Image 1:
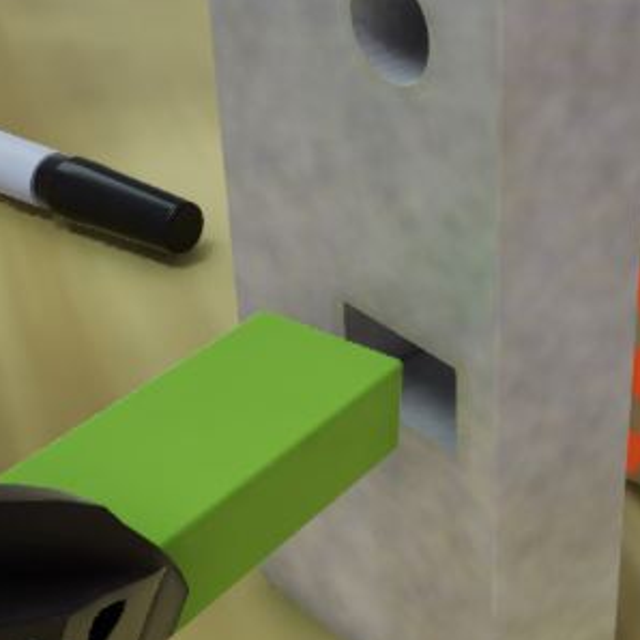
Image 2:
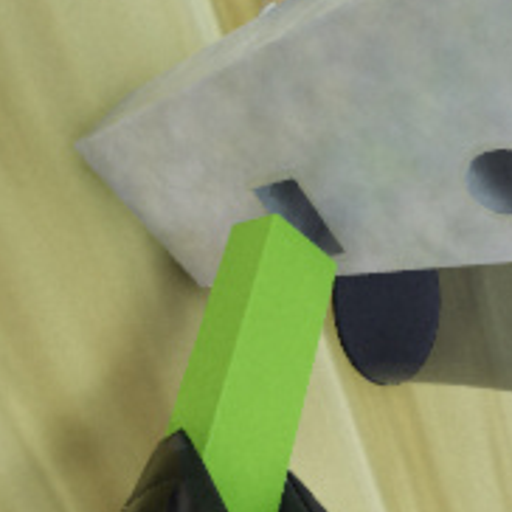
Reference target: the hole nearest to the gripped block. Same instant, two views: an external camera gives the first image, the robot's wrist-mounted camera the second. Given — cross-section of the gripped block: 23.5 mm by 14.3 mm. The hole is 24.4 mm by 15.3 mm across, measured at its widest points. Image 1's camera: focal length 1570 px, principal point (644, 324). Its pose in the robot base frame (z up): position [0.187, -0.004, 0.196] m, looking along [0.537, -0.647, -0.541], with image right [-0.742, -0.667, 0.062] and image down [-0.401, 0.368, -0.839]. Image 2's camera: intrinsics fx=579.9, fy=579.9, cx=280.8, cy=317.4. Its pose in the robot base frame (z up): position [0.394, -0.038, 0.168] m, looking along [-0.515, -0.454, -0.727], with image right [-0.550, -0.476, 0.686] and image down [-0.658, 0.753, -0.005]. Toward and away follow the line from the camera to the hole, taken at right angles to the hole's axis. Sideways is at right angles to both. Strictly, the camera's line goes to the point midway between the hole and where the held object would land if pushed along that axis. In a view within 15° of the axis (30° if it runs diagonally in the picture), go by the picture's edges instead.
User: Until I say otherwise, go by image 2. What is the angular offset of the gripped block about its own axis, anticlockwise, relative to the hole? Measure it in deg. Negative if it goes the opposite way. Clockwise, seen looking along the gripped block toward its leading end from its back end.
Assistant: -1.4

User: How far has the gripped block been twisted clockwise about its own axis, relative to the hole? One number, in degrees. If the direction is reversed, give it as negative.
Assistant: +1.4

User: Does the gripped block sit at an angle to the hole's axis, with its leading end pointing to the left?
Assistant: Yes

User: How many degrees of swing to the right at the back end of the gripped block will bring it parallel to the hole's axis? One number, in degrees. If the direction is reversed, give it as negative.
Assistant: -16.5

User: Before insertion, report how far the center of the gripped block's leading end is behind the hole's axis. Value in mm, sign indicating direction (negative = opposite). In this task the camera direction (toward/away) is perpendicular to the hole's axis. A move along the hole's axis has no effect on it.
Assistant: -5

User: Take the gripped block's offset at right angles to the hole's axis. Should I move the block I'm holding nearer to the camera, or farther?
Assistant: I should move it farther.

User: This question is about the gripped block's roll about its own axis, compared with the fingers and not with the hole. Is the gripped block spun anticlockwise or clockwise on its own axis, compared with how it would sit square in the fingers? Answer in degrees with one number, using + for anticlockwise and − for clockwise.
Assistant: -1.0

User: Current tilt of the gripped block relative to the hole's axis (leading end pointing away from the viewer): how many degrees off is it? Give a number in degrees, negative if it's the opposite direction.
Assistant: -4.6

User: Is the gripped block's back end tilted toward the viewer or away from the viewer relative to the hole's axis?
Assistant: Away
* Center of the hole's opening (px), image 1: (399, 378)
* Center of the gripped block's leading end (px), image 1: (331, 377)
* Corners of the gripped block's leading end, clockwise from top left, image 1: (263, 307), (405, 360), (400, 447), (262, 393)
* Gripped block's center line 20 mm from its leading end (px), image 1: (241, 443)
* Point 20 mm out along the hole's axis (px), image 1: (286, 435)
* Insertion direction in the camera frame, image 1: [0.67, -0.37, 0.65]
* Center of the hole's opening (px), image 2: (298, 221)
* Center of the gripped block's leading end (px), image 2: (286, 243)
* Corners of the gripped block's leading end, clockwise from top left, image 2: (231, 222), (276, 210), (339, 263), (294, 270)
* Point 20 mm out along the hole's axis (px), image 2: (259, 278)
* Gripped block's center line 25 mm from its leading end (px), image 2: (259, 340)
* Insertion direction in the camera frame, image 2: [0.48, -0.75, 0.45]
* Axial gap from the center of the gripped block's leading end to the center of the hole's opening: 11 mm
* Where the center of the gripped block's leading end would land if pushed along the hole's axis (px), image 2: (306, 213)
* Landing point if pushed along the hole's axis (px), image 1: (390, 348)

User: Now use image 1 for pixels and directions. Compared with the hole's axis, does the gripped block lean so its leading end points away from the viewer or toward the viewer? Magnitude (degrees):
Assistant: 15.5° away

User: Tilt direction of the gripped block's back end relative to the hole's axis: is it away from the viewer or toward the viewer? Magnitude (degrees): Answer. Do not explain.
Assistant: 15.5° toward
